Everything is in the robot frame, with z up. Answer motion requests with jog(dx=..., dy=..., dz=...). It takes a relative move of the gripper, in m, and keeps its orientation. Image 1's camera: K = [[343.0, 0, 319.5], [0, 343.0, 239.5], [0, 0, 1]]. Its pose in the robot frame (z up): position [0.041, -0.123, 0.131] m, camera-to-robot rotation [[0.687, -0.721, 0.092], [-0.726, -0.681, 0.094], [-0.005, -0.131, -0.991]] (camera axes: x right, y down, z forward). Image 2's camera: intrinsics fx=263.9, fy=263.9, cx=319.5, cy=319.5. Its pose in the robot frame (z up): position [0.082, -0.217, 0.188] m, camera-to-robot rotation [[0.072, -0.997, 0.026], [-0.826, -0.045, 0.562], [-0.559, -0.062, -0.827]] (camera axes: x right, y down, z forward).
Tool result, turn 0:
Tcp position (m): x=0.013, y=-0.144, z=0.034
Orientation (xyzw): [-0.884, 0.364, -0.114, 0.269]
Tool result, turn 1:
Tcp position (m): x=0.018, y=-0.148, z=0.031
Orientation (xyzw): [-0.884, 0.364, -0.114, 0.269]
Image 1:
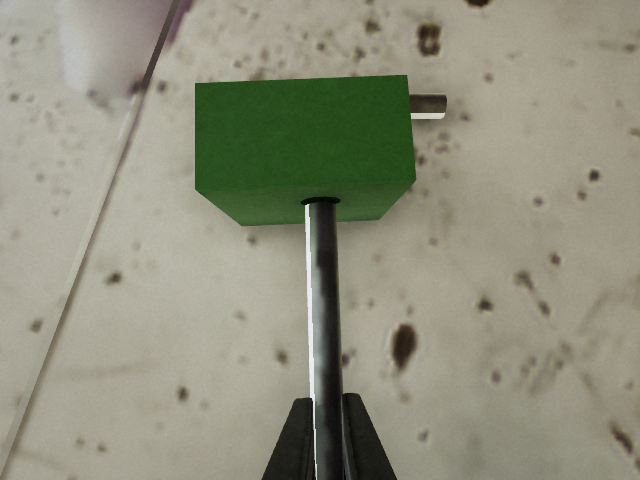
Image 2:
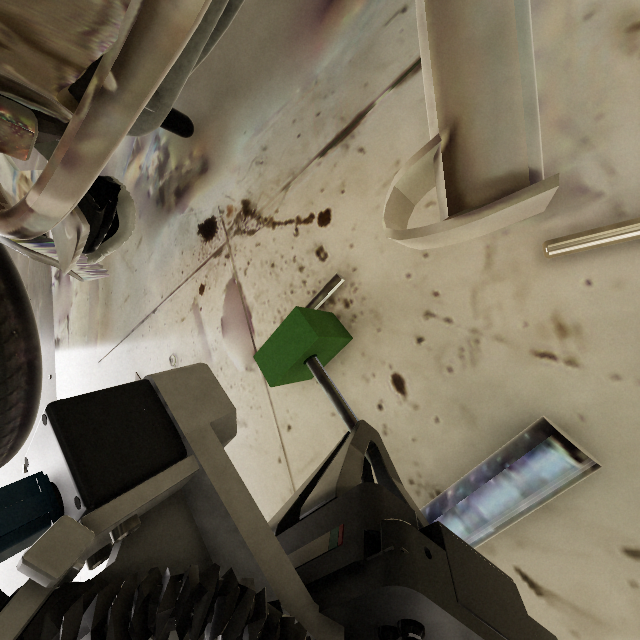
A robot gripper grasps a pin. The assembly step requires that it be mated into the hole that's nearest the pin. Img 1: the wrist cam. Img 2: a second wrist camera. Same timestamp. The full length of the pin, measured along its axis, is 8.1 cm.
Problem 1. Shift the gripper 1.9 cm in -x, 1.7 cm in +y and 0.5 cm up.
jog(dx=-0.019, dy=0.017, dz=0.005)
